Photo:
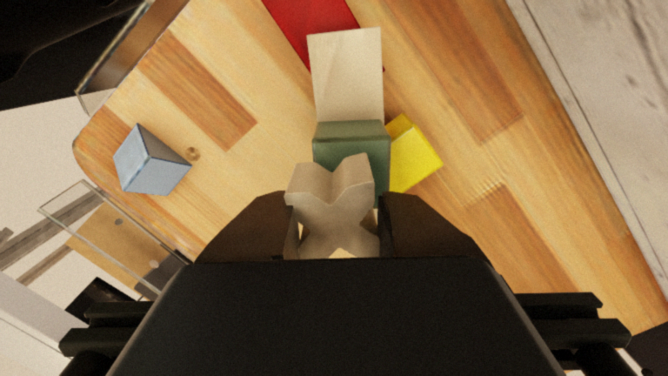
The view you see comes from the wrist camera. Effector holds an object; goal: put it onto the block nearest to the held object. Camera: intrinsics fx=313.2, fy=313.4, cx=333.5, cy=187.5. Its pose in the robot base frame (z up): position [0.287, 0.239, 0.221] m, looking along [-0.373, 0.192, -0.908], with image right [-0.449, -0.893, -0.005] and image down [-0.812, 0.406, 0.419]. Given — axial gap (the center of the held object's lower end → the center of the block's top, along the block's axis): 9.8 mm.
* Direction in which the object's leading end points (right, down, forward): [0.01, -0.42, 0.91]
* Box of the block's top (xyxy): [311, 135, 392, 212]
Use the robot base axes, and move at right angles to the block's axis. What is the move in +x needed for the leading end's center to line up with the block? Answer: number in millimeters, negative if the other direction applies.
-1
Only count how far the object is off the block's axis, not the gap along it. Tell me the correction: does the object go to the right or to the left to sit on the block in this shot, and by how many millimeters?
To the right, 6 millimeters
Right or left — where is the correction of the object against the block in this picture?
Right
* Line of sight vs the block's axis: 23 degrees
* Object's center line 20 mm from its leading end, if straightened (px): (335, 219)
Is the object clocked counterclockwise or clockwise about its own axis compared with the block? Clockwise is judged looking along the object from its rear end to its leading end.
Counterclockwise
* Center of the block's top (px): (352, 176)
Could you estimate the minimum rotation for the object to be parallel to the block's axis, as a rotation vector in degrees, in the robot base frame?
[0, 0, 0]
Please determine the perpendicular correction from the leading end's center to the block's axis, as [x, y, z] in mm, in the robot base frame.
[-1.5, -6.1, 0.0]
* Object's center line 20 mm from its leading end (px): (335, 219)
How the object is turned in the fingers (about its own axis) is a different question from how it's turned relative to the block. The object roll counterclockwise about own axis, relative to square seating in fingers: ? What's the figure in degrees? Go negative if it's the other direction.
7
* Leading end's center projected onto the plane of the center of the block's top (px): (335, 179)
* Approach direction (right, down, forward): [0.00, -0.42, 0.91]
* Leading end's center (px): (335, 190)
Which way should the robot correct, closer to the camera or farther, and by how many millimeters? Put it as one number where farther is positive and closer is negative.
-1 mm
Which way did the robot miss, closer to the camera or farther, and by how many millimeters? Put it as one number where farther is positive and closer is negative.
+1 mm
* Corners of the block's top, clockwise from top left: (311, 139), (392, 135), (389, 209), (316, 212)
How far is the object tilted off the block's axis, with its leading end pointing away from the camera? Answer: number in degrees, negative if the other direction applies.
0
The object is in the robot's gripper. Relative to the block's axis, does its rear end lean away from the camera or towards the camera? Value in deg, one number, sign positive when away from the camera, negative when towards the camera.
0
